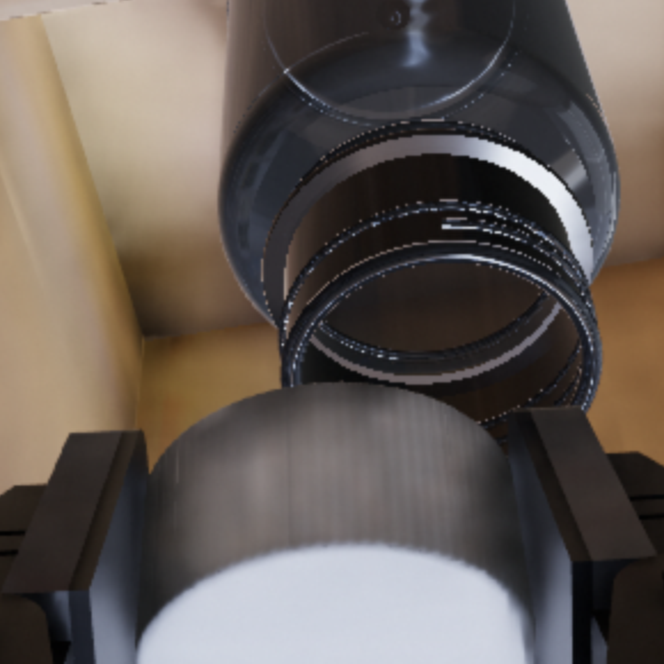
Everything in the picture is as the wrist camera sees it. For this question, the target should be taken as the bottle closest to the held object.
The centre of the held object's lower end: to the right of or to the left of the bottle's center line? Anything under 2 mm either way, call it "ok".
left

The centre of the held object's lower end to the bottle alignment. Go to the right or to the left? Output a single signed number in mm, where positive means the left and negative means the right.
-12.2

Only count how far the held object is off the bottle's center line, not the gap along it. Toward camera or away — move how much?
7.5 mm toward the camera.

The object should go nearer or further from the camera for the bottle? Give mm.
Nearer, 7.5 mm.

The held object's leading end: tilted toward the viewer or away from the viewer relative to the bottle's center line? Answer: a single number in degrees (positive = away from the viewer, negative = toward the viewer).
-6.4
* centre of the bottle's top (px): [443, 380]
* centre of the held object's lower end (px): [330, 507]
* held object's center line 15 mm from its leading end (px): [336, 638]
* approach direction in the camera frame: [-0.07, -0.57, 0.82]
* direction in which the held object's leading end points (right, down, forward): [-0.07, -0.66, 0.75]
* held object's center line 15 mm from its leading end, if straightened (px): [336, 627]
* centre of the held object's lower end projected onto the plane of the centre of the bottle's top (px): [327, 446]
